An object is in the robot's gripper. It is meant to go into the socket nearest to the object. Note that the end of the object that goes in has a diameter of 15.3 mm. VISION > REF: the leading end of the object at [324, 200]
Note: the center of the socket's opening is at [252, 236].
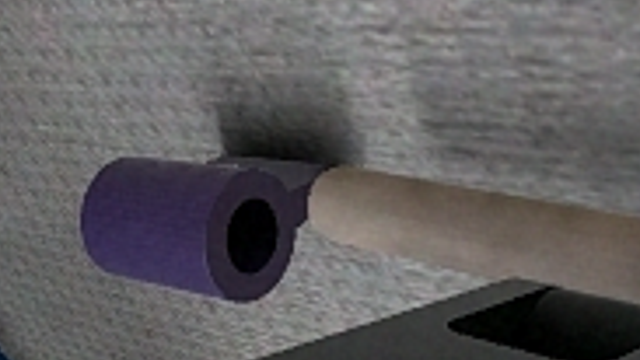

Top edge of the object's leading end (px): [330, 169]
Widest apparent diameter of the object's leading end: 63 px
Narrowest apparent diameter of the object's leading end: 43 px
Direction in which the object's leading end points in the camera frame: [-0.69, -0.15, 0.71]
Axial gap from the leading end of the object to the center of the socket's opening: 19.9 mm
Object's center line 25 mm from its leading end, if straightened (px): [431, 212]
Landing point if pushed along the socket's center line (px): [251, 191]
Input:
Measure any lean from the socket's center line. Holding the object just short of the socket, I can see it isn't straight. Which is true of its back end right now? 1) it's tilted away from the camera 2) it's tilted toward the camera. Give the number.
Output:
2
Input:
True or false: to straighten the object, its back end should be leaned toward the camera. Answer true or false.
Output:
false
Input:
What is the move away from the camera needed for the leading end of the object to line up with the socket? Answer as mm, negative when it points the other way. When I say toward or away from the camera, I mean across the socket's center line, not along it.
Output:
2.4
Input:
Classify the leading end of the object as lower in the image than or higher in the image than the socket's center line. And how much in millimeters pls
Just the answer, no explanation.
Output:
9.4 mm higher
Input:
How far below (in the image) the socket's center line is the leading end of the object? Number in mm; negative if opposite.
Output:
-9.4
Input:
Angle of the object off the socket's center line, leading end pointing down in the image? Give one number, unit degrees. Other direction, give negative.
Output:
-3
